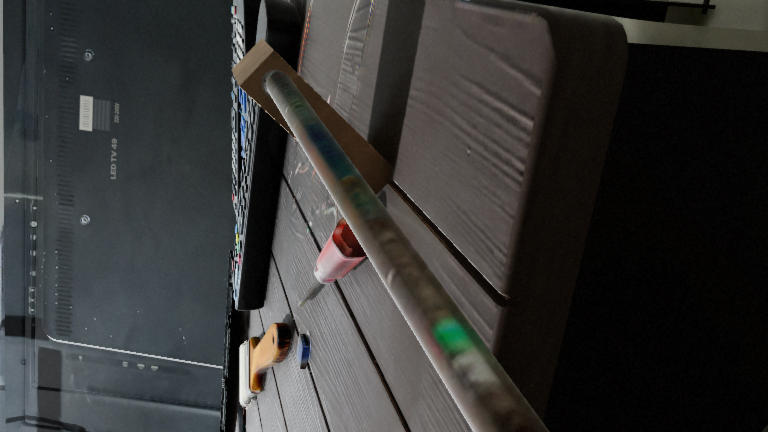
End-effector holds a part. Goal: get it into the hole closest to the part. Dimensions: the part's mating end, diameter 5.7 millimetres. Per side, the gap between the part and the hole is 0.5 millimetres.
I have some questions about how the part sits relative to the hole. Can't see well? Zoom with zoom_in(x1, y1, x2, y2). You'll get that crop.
zoom_in(200, 0, 350, 150)
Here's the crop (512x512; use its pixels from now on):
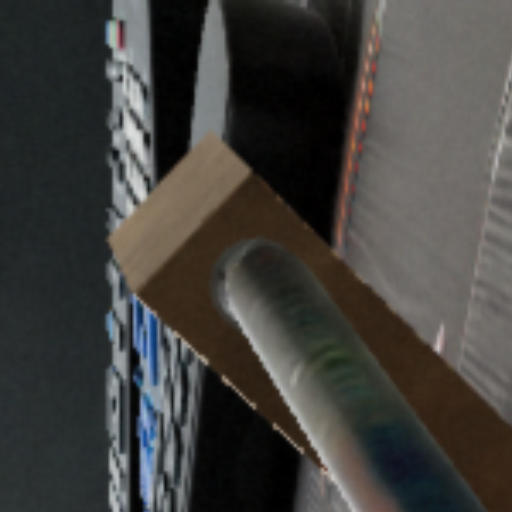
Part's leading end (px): (244, 251)
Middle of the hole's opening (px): (257, 286)
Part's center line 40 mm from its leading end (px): (369, 440)
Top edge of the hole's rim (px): (255, 244)
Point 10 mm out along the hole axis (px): (272, 306)
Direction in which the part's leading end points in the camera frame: [-0.30, -0.42, 0.86]
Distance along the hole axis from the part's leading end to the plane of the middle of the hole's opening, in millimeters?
Can't tell exactly from nearly end-on: probably 21 to 43 mm. A side view would settle it.
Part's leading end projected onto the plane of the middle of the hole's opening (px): (195, 187)
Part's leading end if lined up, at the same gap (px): (317, 366)
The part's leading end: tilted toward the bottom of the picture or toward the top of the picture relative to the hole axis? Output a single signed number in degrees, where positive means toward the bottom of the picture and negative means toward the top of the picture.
-6.6
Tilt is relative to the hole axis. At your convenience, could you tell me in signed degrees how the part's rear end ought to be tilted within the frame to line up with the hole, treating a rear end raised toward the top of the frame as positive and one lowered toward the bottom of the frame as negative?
+6.6°
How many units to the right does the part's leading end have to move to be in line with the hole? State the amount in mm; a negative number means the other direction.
4.6
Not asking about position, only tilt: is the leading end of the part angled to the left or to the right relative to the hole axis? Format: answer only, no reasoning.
Left
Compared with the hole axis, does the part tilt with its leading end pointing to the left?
Yes
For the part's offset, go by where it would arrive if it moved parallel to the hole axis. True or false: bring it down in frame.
True
